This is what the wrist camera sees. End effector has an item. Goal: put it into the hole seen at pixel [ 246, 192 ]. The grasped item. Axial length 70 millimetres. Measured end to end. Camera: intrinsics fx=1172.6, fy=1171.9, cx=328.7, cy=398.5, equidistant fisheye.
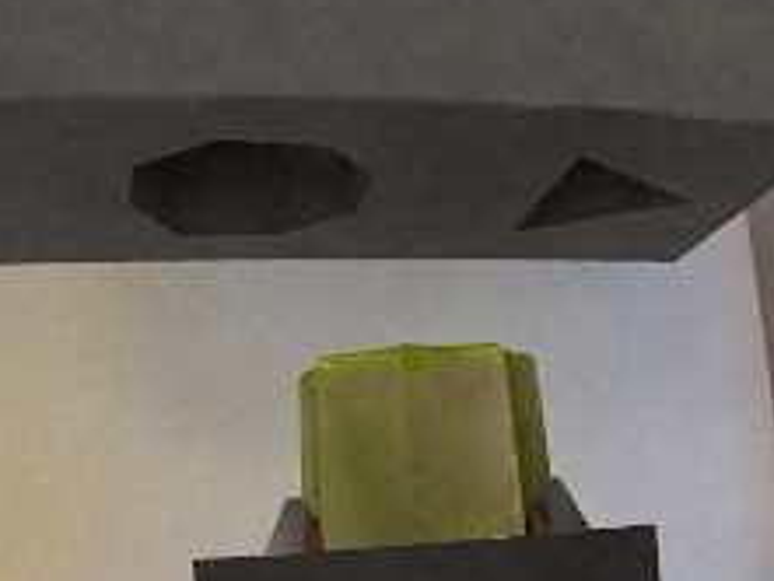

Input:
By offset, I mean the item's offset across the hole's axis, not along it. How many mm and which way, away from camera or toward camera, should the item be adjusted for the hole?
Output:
10 mm away from the camera.

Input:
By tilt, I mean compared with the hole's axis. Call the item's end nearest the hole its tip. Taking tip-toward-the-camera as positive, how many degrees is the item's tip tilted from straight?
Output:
5 degrees

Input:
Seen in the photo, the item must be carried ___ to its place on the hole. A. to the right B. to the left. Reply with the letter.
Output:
B

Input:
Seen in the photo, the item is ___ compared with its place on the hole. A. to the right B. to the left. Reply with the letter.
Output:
A

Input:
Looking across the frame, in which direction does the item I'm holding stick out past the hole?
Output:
To the right.
